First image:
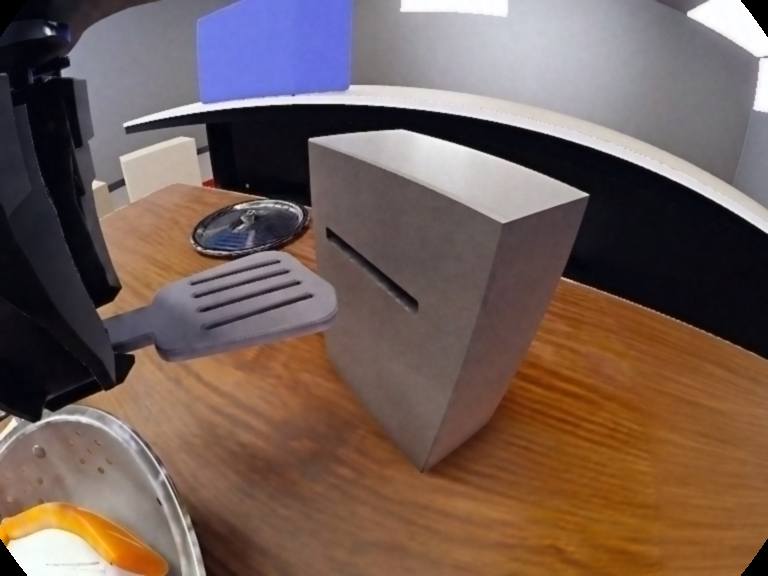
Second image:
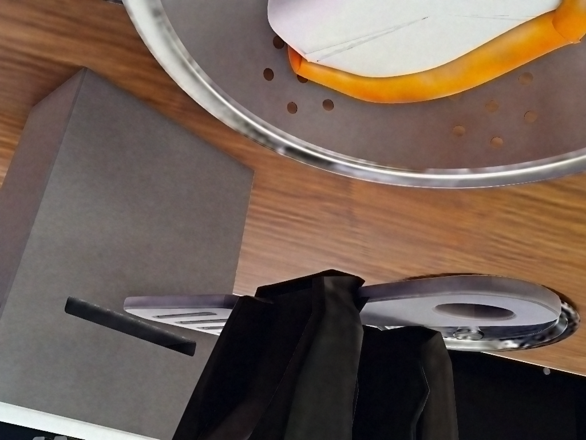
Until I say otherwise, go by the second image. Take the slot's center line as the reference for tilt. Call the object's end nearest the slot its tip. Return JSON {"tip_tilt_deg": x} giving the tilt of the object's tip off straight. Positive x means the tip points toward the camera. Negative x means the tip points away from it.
{"tip_tilt_deg": -3}
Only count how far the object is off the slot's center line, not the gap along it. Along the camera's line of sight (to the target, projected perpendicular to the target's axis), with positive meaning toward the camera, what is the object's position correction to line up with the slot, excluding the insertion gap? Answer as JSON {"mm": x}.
{"mm": 6}
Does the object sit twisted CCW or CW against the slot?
It sits twisted 6° CCW.
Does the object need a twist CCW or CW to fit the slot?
It needs a 6° twist CW.
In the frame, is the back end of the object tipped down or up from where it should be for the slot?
down
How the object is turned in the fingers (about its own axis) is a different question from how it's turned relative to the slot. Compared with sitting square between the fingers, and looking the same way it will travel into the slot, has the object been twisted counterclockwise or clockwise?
counterclockwise
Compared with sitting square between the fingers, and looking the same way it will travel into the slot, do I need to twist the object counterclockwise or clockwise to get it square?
clockwise
